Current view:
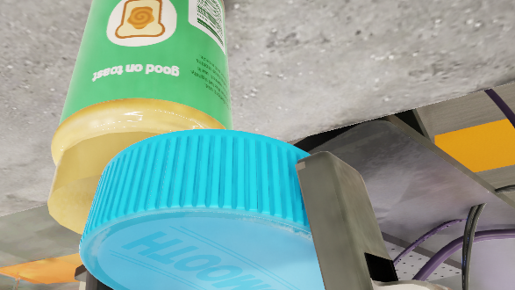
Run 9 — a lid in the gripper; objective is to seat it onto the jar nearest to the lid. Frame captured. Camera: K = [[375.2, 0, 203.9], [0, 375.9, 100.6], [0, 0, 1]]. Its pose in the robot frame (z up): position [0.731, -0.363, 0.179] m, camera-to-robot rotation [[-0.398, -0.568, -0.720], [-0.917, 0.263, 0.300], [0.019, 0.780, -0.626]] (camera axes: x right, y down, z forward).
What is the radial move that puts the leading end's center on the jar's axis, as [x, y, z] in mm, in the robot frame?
[-13.1, 35.2, 0.0]
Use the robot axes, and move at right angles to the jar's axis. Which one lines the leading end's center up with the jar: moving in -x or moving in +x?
-x
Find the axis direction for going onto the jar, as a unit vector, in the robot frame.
[0.00, 0.00, -1.00]
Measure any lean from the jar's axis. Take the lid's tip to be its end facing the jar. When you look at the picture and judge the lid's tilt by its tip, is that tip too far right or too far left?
The tip is too far right.
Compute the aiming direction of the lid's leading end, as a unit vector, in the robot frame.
[-0.13, -0.04, -0.99]
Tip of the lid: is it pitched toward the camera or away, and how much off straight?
Away, 5°
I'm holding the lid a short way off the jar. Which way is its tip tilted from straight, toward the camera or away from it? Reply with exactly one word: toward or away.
away
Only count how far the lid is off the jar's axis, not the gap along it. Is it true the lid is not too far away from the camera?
Yes
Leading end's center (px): (217, 204)
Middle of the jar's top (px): (141, 214)
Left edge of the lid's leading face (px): (100, 193)
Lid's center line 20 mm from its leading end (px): (214, 272)
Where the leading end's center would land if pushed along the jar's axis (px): (216, 181)
